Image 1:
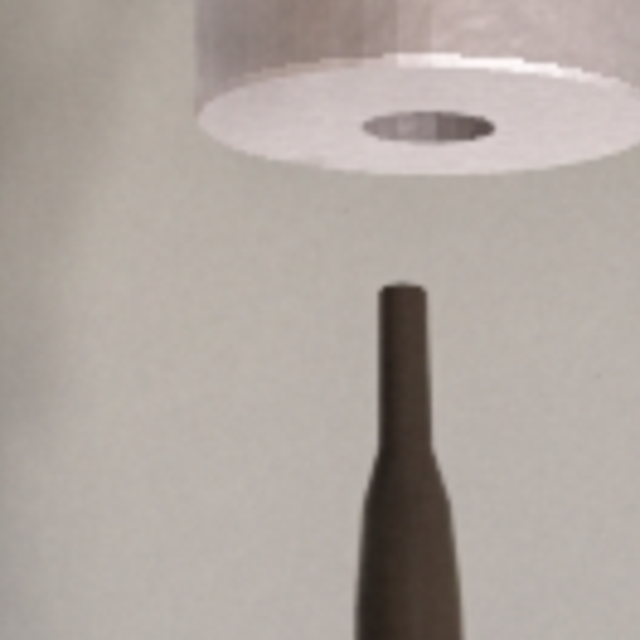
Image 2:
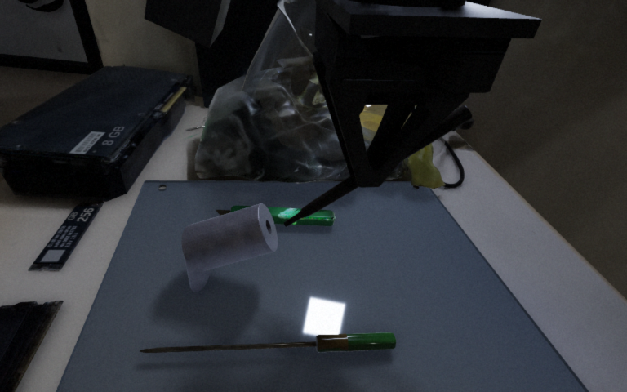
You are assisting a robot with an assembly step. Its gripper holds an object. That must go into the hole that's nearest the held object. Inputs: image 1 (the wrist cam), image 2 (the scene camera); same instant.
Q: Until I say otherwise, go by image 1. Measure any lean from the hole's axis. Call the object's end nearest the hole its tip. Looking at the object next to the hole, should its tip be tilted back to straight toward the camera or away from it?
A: Its tip should be tilted back toward the camera.
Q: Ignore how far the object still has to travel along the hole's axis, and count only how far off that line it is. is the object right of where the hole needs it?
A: no
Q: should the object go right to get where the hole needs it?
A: yes
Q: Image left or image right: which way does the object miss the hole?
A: Image left
